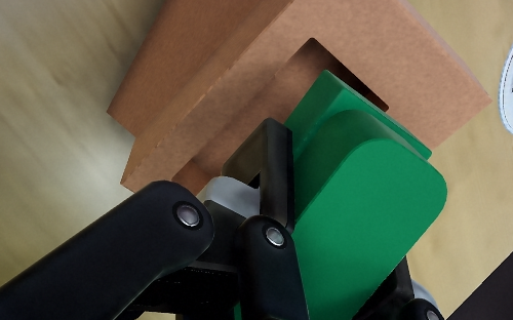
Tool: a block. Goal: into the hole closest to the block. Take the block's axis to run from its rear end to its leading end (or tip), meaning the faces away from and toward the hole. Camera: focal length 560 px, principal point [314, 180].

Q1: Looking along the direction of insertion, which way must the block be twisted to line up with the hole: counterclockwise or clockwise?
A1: clockwise
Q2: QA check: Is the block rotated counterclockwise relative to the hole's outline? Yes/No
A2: Yes
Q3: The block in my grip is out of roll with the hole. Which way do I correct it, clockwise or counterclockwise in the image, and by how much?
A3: Clockwise, by 5°.
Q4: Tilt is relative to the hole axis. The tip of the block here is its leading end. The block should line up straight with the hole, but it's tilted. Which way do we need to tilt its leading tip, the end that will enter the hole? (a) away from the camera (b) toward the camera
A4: b
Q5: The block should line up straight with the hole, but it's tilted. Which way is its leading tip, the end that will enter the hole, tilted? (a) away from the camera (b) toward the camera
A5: a
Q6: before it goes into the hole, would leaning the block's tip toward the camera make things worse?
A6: no
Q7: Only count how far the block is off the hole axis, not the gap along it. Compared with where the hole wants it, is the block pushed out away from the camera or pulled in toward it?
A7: Pushed out
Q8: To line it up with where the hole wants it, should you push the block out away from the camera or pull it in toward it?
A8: Pull in
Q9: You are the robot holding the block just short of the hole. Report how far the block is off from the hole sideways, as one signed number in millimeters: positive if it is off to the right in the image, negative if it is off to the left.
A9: +5.8 mm
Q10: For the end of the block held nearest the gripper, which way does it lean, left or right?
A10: right
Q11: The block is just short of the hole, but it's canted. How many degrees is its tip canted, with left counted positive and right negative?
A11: +9°
